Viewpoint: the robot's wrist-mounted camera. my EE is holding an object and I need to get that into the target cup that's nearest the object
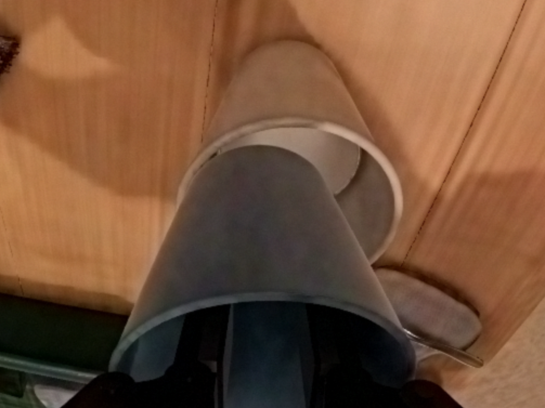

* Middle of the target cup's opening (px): (288, 220)
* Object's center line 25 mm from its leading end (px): (258, 247)
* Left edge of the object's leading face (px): (188, 200)
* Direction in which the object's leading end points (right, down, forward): [-0.02, -0.73, 0.68]
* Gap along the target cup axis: 6.5 mm
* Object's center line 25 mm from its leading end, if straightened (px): (254, 247)
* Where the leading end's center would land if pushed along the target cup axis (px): (258, 188)
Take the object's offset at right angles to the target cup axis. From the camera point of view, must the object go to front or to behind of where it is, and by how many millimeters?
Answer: To behind, 16.3 mm
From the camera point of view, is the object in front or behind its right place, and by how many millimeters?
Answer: In front, 16.3 mm
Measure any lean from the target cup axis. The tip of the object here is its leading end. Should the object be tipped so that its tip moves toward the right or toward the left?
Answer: Its tip should move toward the right.
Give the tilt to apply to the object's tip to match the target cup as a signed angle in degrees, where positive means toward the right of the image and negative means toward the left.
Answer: +3.1°
